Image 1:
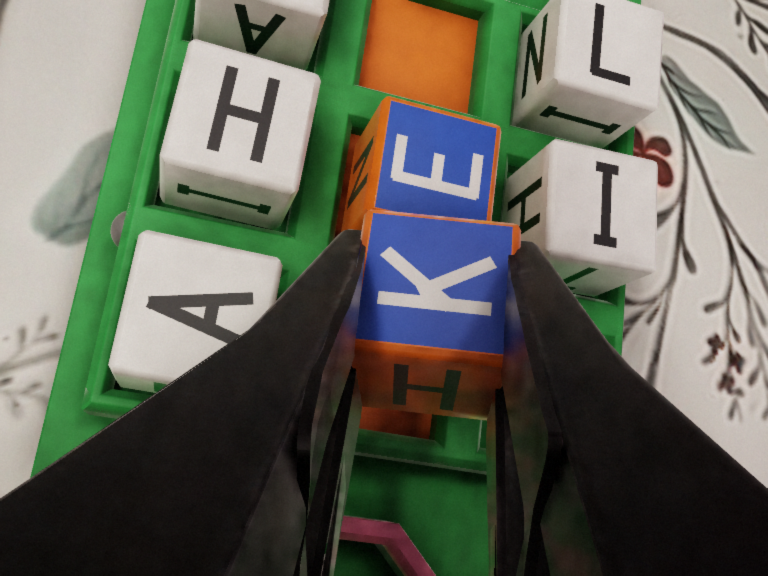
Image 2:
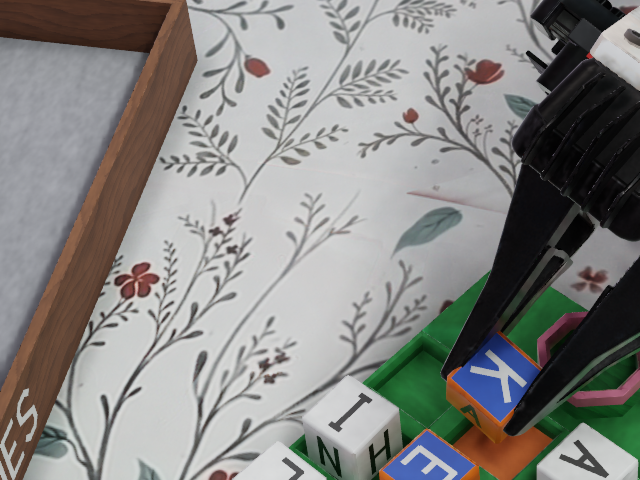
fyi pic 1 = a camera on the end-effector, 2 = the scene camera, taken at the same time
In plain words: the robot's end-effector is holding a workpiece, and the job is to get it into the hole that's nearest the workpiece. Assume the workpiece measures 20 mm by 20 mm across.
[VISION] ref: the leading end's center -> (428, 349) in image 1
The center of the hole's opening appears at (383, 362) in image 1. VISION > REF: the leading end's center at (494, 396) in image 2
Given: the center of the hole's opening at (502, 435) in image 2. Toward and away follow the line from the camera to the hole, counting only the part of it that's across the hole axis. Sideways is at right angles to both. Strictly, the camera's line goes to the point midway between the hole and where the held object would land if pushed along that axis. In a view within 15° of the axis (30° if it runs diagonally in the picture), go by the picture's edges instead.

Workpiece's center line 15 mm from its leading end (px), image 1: (434, 299)
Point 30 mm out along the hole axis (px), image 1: (446, 332)
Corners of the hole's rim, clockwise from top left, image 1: (324, 279), (459, 306), (443, 446), (301, 424)
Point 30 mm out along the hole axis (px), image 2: (499, 370)
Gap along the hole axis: 16.6 mm
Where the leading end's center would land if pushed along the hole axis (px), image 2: (496, 432)
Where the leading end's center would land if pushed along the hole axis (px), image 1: (395, 363)

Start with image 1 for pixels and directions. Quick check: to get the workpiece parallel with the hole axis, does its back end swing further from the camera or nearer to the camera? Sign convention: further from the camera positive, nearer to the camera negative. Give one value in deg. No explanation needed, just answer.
7

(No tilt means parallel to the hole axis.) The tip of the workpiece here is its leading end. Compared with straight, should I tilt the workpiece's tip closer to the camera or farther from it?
Closer to the camera.

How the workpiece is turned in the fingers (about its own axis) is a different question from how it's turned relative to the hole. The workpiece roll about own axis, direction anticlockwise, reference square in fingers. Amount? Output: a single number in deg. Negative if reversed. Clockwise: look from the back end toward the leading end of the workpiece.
-1

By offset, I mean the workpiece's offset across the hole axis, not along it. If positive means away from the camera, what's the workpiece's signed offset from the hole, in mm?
+1.8 mm

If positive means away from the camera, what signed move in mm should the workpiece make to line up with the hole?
-1.8 mm

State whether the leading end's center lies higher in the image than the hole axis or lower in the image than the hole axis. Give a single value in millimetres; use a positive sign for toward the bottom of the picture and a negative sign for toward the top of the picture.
1.0

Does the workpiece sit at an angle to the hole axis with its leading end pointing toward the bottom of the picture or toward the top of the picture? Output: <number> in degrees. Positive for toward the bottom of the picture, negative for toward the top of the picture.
21

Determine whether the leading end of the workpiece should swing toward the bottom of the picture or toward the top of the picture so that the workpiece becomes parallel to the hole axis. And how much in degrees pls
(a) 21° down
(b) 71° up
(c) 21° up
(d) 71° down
c

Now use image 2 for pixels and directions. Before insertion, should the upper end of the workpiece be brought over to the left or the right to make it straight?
left

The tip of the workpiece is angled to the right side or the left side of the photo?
It is angled to the left side.
